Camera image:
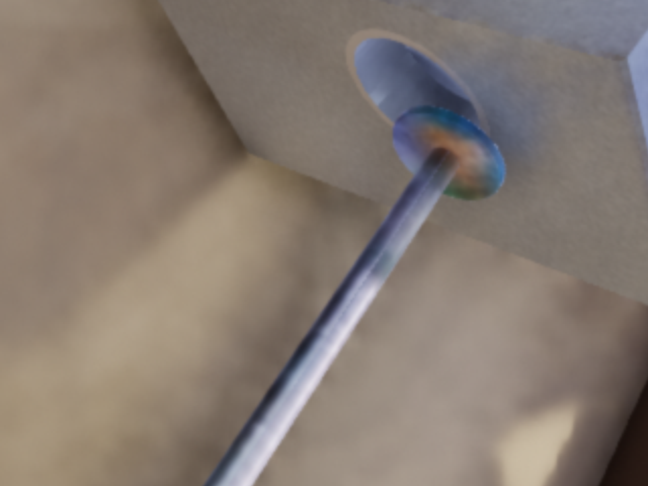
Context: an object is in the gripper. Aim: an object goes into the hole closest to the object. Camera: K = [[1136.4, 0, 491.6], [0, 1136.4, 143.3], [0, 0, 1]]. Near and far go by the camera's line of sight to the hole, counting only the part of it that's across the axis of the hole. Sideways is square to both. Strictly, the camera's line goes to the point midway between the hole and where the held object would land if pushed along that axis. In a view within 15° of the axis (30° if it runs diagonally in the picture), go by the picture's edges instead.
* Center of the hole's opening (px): [416, 97]
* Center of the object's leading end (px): [450, 149]
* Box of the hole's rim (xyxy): [354, 38, 480, 152]
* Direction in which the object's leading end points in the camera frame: [0.44, -0.68, 0.58]
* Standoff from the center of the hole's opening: 4.9 mm
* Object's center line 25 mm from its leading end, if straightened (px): [353, 270]
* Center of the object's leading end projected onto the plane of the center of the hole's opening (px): [468, 127]
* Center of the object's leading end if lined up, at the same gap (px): [398, 118]

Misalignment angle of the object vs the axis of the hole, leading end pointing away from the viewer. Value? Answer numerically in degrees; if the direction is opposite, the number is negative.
7.5

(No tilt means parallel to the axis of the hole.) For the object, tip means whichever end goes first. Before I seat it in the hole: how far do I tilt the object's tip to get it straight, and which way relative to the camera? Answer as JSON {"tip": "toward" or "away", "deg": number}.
{"tip": "toward", "deg": 7.5}

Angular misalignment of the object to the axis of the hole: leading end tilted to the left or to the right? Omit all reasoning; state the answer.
Left

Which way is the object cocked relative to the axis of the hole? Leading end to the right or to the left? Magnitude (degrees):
Left, 4.3°
